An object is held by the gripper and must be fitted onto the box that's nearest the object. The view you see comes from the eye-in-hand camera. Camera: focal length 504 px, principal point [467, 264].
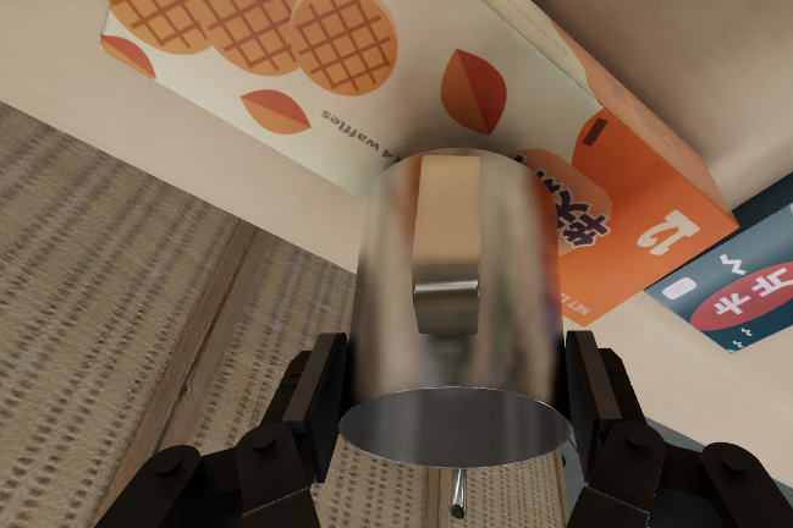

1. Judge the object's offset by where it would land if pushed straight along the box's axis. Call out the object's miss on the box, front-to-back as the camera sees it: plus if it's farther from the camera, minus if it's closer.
+23 mm
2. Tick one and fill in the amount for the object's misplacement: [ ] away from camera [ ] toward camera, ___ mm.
Away from camera, 23 mm
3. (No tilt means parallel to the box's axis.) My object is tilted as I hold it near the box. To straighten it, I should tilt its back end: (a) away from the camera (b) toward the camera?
b
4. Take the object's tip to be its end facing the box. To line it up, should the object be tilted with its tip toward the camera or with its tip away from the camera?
Tilt it 7° with its tip away from the camera.
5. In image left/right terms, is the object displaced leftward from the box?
Yes
